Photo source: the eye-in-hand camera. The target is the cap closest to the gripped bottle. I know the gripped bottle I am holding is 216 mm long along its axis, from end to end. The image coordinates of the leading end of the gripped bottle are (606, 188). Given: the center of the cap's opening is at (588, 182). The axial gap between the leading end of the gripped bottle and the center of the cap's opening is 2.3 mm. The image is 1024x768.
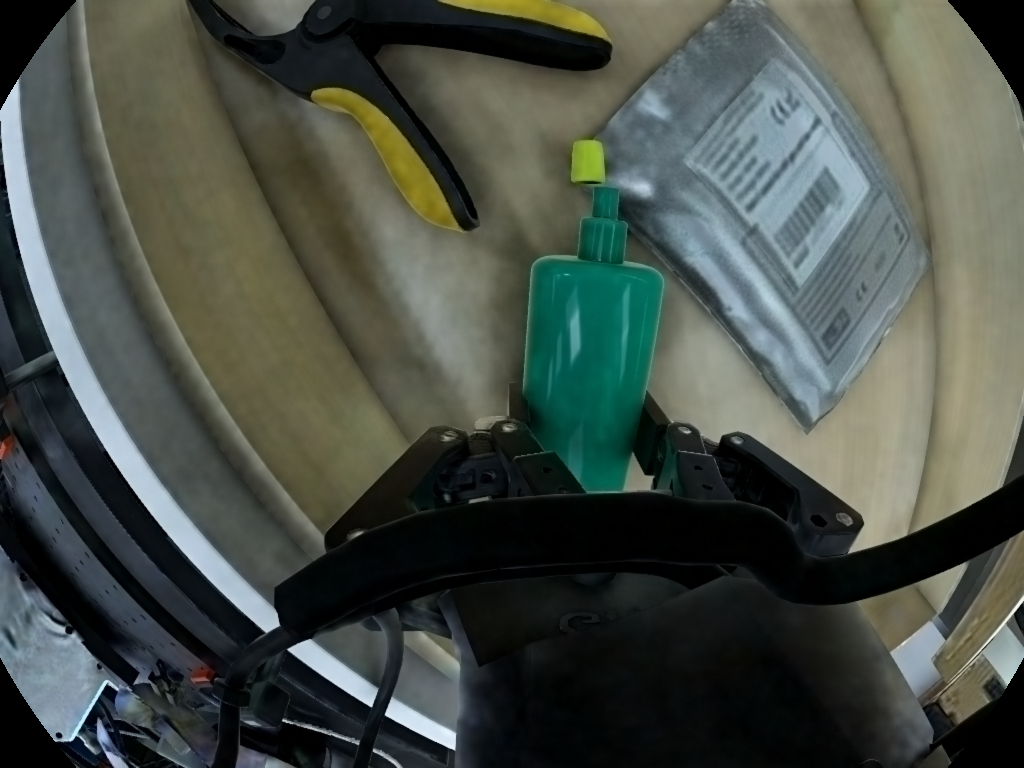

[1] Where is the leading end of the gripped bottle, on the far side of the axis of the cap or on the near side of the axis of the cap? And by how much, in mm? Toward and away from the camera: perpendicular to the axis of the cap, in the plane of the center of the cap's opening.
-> Hard to tell from this view: somewhere between 14.0 mm to the near side and 1.0 mm to the far side. A closer look or another angle would help.

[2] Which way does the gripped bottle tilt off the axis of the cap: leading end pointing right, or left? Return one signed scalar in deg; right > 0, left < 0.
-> +4

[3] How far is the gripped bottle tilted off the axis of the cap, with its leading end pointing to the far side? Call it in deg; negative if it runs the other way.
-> 0
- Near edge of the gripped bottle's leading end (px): (606, 187)
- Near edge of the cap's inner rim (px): (587, 180)
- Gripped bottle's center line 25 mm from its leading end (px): (600, 259)
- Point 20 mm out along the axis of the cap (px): (587, 238)
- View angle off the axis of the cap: 84°
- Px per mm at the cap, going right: 2.9
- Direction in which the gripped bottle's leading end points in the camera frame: [0.05, -0.91, -0.40]
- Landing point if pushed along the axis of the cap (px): (606, 181)
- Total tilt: 4°
